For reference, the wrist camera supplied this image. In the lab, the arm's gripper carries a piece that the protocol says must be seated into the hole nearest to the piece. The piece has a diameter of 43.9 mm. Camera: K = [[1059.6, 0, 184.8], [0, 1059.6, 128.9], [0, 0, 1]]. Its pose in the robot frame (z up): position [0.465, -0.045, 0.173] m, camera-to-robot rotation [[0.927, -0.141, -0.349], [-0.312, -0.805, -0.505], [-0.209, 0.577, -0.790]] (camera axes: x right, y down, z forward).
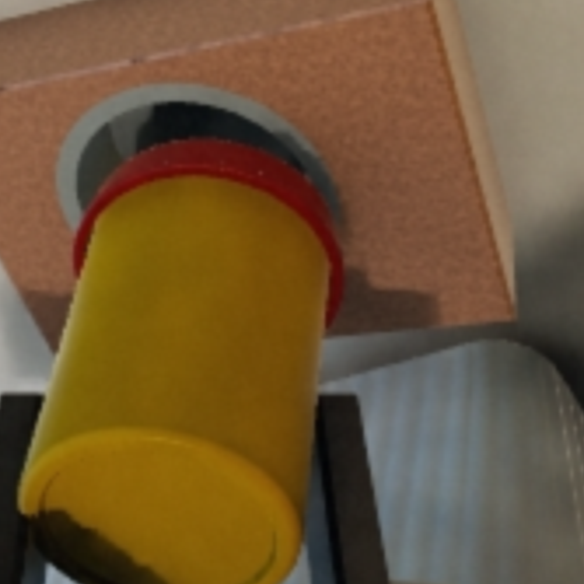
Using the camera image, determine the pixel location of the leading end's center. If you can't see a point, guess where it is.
(213, 239)
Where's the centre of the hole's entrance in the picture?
(194, 204)
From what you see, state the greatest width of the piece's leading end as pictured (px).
250
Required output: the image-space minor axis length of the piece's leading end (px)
191
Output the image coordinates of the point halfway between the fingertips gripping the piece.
(175, 429)
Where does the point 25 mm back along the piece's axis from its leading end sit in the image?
(192, 346)
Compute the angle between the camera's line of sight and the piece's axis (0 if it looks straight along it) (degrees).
40
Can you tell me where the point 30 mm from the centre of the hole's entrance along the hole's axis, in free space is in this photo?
(156, 323)
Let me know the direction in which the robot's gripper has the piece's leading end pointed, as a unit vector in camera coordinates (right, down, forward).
[0.15, -0.55, 0.82]
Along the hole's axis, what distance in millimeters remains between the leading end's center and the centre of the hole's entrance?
13 mm
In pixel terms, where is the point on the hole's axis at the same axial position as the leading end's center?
(178, 252)
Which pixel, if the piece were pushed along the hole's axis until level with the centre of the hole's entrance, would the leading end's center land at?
(227, 190)
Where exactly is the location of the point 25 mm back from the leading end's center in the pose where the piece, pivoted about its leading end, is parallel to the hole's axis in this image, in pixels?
(181, 349)
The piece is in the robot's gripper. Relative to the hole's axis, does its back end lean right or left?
Right
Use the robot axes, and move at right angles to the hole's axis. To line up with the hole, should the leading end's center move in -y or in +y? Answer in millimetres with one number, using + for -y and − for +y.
2
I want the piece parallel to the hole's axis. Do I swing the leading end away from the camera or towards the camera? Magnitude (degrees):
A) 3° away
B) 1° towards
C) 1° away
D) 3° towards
D
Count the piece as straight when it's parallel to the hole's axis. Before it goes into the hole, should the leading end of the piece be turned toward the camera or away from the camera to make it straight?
toward
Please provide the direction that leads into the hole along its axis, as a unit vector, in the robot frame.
[0.00, 0.00, -1.00]
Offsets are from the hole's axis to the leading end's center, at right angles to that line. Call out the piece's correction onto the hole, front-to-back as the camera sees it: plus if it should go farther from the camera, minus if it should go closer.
+5 mm
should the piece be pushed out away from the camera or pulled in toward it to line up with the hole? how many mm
pushed out away from the camera, 5 mm
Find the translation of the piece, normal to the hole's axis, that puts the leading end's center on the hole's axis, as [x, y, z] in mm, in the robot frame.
[-7.0, -2.1, 0.0]
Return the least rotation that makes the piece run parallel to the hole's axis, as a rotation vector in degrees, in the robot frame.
[1, -4, 0]
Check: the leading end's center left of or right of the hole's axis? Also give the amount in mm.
5 mm right
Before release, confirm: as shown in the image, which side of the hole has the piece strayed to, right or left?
Right
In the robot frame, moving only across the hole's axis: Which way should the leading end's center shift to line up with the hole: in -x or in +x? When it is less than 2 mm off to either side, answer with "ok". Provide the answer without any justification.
-x
